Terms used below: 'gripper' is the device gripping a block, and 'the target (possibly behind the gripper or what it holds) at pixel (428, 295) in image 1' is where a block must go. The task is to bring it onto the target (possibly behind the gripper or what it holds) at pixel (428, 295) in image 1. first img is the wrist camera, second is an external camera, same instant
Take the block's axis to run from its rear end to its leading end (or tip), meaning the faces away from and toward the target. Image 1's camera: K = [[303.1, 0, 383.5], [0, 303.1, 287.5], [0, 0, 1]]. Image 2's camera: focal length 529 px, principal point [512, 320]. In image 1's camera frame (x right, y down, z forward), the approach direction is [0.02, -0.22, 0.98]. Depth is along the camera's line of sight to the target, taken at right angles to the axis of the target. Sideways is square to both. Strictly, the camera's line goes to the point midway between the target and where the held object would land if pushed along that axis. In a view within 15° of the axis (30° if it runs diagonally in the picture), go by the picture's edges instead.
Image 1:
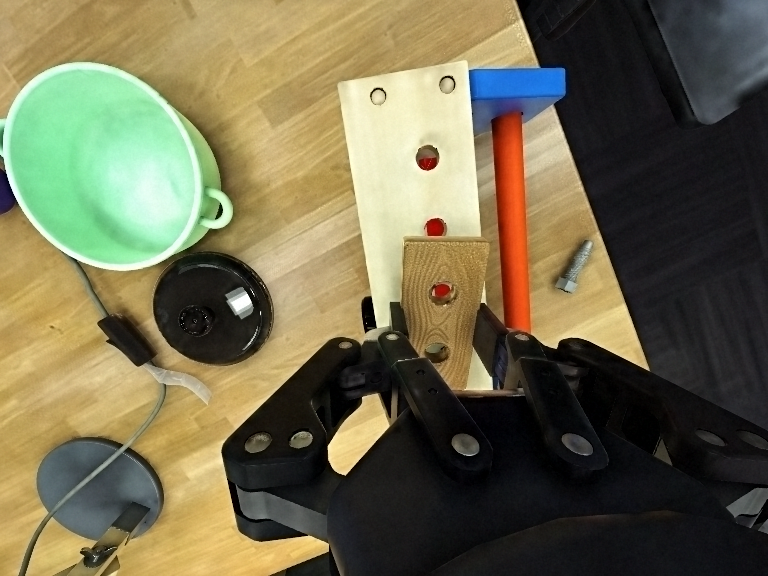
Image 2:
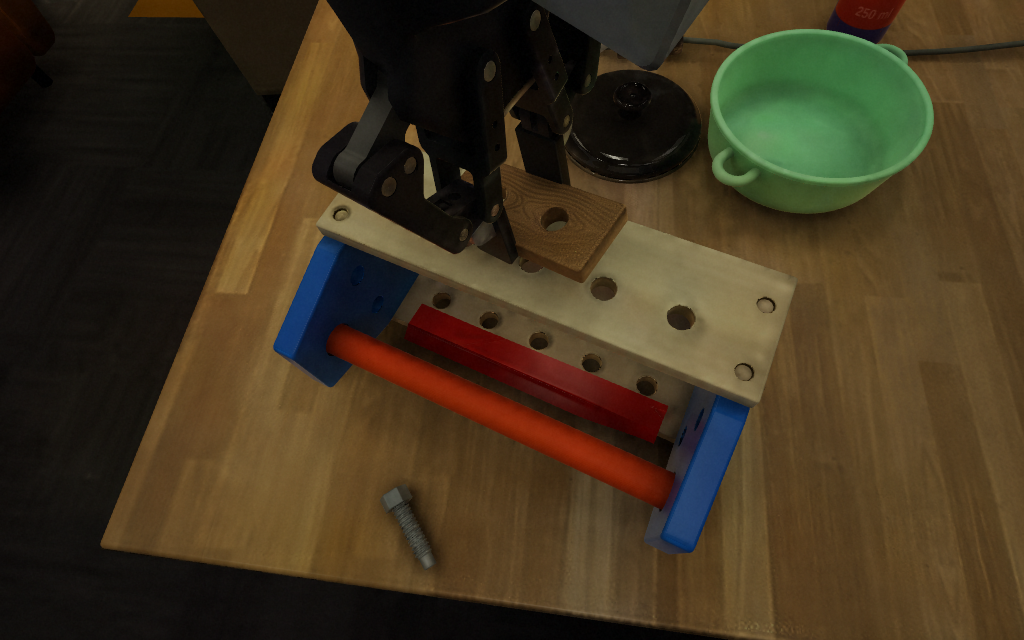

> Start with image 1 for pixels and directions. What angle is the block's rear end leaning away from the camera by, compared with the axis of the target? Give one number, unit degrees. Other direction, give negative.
+12

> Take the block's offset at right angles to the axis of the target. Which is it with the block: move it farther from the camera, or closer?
Move it closer to the camera, 5.2 mm.

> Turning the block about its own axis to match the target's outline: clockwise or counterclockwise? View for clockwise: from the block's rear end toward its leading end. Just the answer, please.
Counterclockwise

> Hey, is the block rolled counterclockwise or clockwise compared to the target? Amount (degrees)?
9 deg clockwise
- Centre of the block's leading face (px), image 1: [435, 315]
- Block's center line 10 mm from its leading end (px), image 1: [438, 324]
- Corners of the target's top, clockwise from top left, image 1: [335, 81], [468, 57], [499, 458], [399, 469]
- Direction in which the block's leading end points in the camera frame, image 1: [-0.01, -0.42, 0.91]
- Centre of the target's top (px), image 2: [540, 249]
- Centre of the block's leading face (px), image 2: [528, 220]
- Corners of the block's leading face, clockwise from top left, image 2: [484, 168], [629, 219], [583, 285], [439, 221]
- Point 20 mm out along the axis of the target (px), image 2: [539, 227]
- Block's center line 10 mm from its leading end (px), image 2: [523, 207]
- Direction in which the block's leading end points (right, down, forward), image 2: [0.27, 0.48, 0.83]
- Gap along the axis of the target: 23.1 mm
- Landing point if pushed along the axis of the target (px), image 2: [531, 246]
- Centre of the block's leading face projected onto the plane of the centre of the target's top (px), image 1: [430, 303]

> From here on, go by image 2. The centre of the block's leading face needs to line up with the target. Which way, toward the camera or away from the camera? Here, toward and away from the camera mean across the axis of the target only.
Toward
